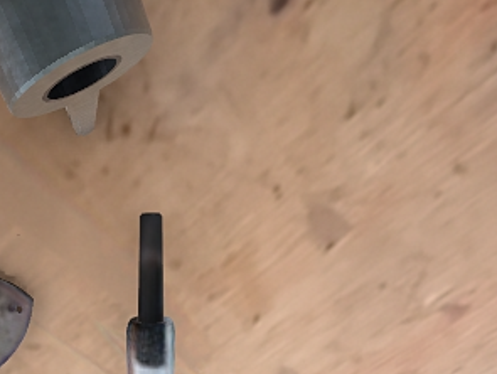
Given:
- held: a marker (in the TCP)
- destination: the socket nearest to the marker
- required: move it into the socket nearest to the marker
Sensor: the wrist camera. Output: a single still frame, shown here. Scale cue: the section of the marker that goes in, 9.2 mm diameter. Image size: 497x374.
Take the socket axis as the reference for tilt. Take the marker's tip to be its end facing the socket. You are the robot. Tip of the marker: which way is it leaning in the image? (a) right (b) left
a

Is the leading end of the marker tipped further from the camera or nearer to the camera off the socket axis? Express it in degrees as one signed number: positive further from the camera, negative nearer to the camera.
2

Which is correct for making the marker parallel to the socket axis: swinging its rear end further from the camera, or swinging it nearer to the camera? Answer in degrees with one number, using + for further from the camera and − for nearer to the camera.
2

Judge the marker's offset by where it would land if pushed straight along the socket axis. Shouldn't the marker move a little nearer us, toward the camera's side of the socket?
No

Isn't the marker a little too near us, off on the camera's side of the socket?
Yes

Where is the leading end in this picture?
[151, 212]

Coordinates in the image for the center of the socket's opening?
[81, 79]

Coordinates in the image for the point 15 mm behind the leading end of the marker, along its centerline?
[150, 300]

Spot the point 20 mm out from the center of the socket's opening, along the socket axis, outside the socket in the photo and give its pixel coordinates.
[132, 205]

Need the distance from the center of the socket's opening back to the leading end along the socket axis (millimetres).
22

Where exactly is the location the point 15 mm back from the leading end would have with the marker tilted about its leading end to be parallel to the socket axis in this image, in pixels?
[182, 293]

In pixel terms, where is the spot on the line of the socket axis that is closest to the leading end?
[137, 217]

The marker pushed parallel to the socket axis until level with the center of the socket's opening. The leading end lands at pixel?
[94, 67]

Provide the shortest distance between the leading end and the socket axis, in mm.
4

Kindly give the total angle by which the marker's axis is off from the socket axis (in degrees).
23
